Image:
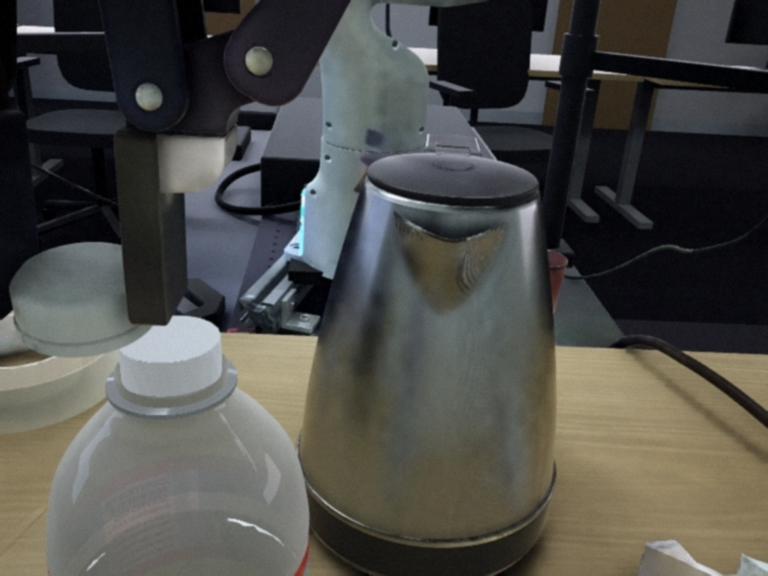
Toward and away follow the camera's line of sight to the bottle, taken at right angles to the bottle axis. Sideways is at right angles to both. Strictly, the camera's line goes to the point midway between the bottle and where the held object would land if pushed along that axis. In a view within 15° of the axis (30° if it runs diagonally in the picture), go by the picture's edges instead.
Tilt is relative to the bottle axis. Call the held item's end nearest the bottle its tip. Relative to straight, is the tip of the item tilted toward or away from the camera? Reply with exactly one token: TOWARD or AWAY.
AWAY

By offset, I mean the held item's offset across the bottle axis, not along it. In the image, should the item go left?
No

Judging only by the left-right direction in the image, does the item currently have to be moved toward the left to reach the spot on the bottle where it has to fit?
No

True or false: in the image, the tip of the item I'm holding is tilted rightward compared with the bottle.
True

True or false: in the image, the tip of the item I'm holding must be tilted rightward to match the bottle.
False
